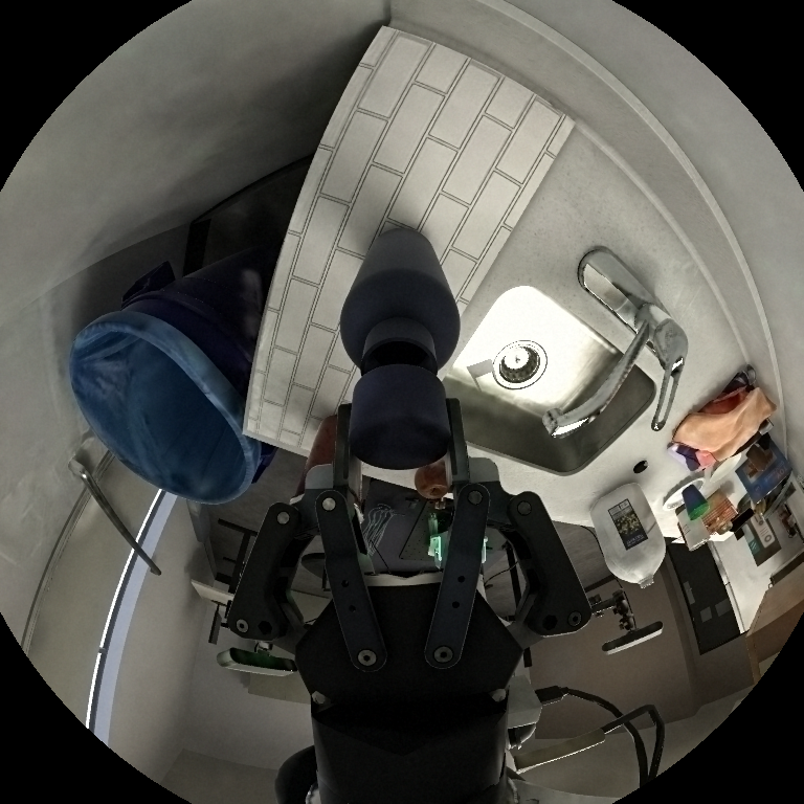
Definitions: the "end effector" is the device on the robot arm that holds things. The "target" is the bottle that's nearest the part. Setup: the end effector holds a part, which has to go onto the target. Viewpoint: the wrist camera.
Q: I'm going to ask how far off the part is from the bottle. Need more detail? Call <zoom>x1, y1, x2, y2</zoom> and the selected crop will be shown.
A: <zoom>340, 290, 530, 480</zoom>
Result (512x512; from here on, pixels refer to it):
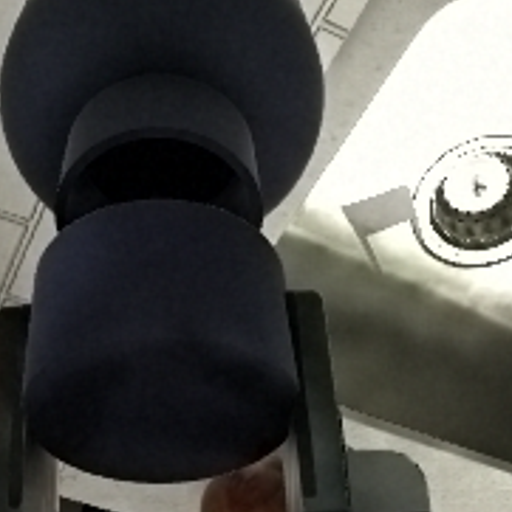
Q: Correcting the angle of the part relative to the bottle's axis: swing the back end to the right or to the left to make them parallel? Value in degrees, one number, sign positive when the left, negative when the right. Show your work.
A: Leading end at (159, 285)
20 mm back along its center line: (161, 383)
If it were straight, that would be at (157, 368)
The difference has a component of 3.4 px to the right
At about 6.52 px/mm, that's 3.4 / 6.52 = 0.5 mm
Its back end leans asin(0.5 / 20) = 1° that way, so its leading end points to the left
Final answer: 1
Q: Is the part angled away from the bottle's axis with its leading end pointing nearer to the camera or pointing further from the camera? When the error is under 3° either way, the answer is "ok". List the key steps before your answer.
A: If it were straight, the part would be seen about 39° from end-on
It's seen about 49° from end-on
Its back end leans 49 - 39 = 10° further from the camera, so its leading end points nearer to the camera
Final answer: Nearer
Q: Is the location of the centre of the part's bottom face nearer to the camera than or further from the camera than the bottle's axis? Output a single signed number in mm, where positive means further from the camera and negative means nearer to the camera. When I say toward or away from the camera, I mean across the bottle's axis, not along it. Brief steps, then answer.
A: Leading end at (159, 285), bottle at (158, 218)
Gap along the axis ≈ 10.1 mm
Pushed straight on, it lands at (160, 250)
Its miss has a component of 31.8 px further from the camera
Scale that way ≈ 4.59 px/mm
Offset = 31.8 / 4.59 = 6.9 mm
Final answer: 6.9
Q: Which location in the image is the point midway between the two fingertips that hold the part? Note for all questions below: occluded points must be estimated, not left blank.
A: (159, 318)
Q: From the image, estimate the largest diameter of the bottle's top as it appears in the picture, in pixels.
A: 208
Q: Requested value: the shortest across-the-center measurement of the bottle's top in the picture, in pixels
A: 171
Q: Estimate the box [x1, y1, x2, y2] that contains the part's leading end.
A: [34, 195, 283, 358]
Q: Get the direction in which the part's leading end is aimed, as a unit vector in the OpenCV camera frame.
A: [-0.02, -0.77, 0.64]
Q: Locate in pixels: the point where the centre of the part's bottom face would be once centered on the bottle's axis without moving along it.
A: (158, 253)
